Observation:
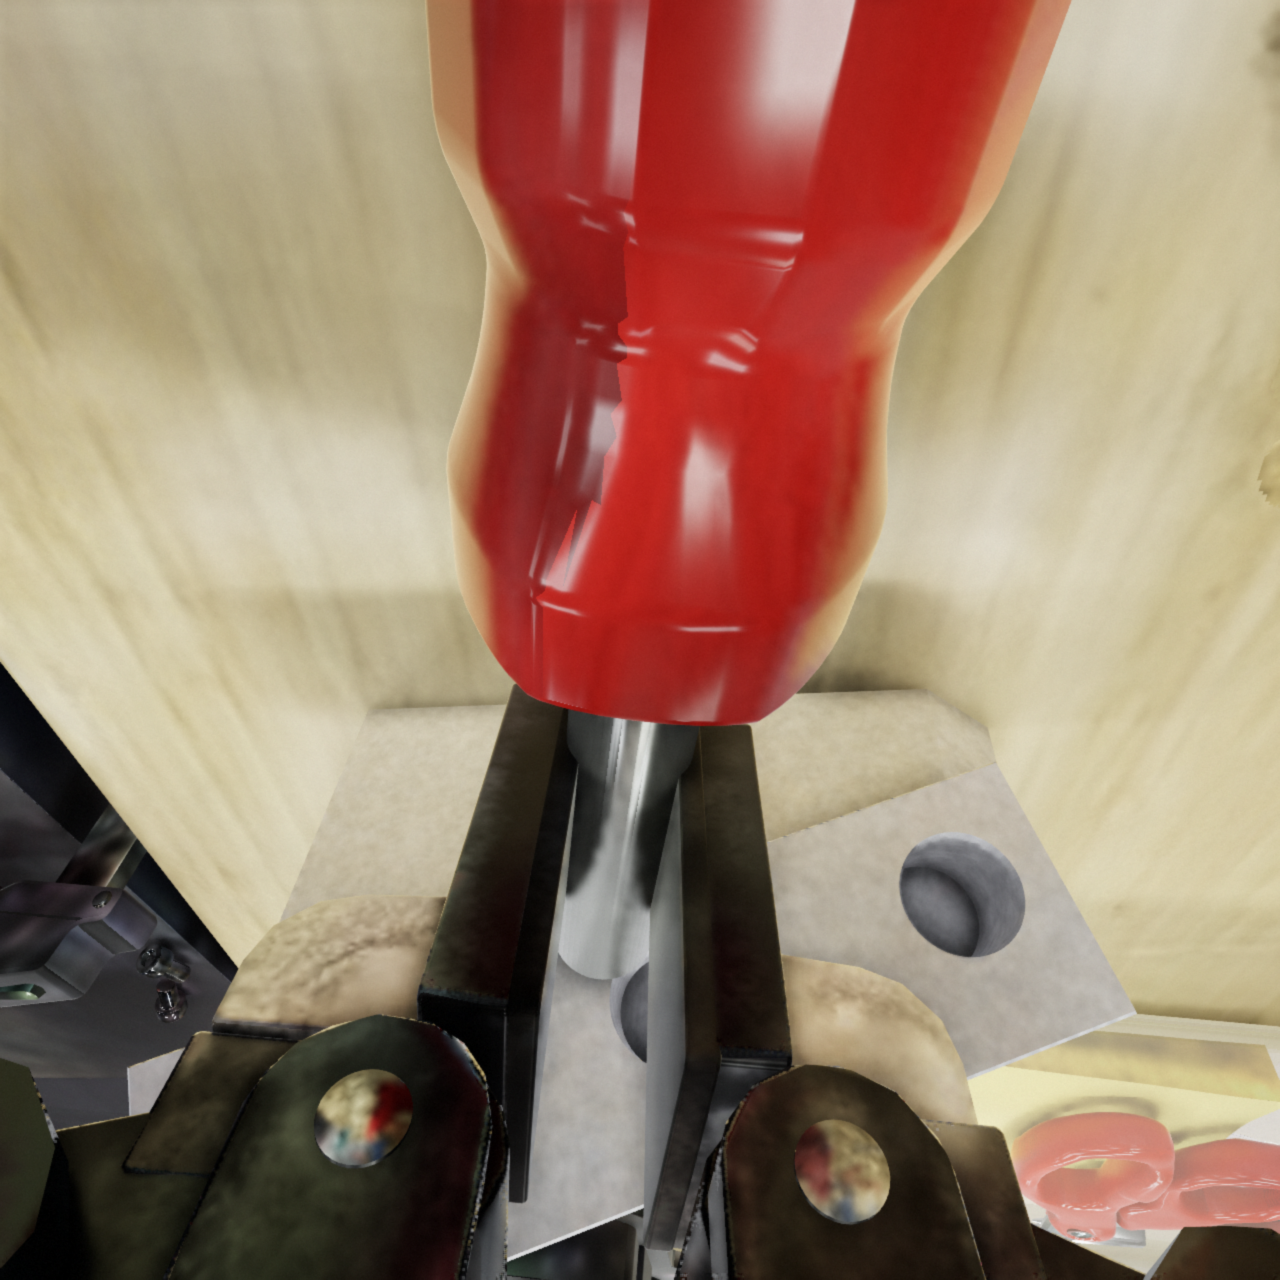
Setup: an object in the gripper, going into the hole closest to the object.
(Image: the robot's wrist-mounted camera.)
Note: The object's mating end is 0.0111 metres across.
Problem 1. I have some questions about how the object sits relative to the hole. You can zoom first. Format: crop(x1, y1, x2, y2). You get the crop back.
crop(240, 700, 820, 1280)
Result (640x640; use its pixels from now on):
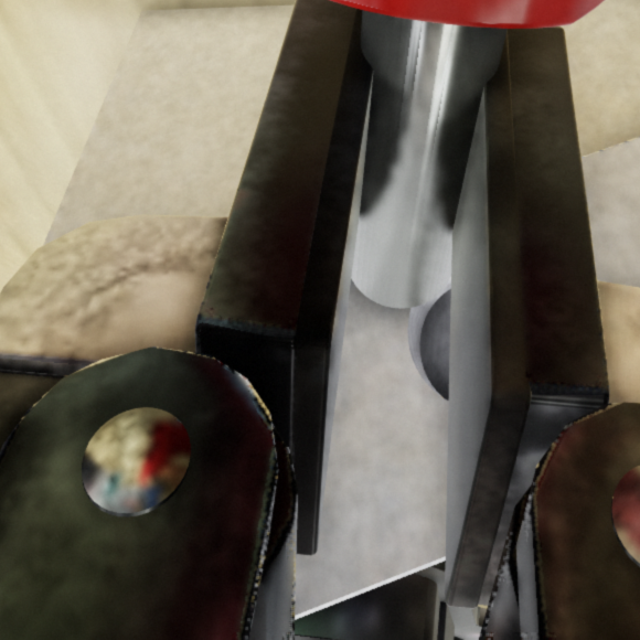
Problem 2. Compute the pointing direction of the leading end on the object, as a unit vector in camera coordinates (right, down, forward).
[-0.10, 0.72, 0.68]
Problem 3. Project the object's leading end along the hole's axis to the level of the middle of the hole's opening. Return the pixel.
[402, 262]
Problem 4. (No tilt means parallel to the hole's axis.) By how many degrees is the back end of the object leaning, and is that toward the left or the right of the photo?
8°, toward the right.
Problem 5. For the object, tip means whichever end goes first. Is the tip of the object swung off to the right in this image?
No.
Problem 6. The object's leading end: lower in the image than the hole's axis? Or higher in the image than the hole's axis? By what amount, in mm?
Higher, 7 mm
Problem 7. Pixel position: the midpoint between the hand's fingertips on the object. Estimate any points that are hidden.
[418, 93]
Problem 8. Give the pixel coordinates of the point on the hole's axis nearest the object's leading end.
[477, 327]
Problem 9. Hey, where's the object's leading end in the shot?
[400, 258]
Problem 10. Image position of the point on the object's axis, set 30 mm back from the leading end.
[426, 77]
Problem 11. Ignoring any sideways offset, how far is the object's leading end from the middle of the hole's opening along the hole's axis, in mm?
Hard to tell when looking along the axis: about 0 to 6 mm. A look from the side would help.
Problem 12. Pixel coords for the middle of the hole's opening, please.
[477, 329]
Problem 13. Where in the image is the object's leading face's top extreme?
[399, 210]
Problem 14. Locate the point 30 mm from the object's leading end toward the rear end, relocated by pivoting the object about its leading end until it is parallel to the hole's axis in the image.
[364, 193]
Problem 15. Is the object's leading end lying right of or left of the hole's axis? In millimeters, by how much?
Left, 8 mm
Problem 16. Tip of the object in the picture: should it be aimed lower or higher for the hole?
higher
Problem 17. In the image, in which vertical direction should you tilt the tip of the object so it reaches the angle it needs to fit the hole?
Up
